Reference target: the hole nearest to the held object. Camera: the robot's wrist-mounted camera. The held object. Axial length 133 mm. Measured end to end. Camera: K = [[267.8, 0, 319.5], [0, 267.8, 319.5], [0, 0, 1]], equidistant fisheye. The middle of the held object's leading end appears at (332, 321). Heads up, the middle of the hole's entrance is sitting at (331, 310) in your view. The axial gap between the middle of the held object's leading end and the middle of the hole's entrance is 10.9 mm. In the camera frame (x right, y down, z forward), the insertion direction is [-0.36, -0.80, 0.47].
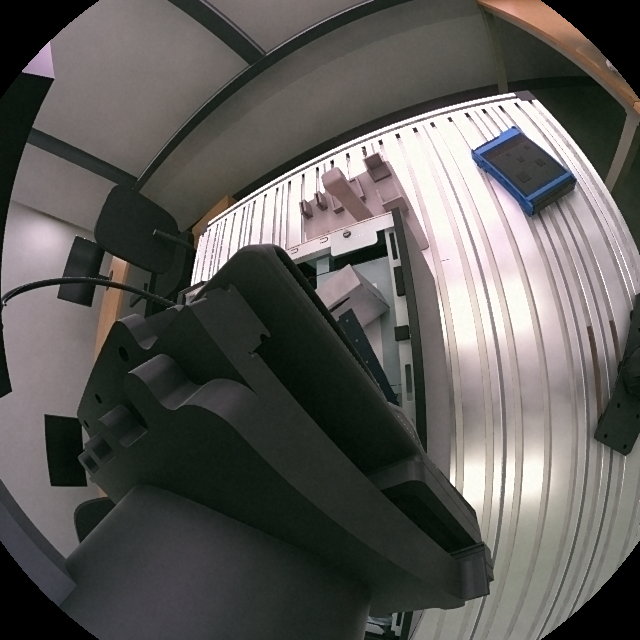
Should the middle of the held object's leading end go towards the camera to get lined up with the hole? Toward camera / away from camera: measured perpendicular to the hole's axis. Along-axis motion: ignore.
No

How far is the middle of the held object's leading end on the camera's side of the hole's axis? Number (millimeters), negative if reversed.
6
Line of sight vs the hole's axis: 61°
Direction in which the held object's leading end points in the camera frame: [-0.35, -0.81, 0.47]
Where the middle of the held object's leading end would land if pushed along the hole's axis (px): (326, 307)
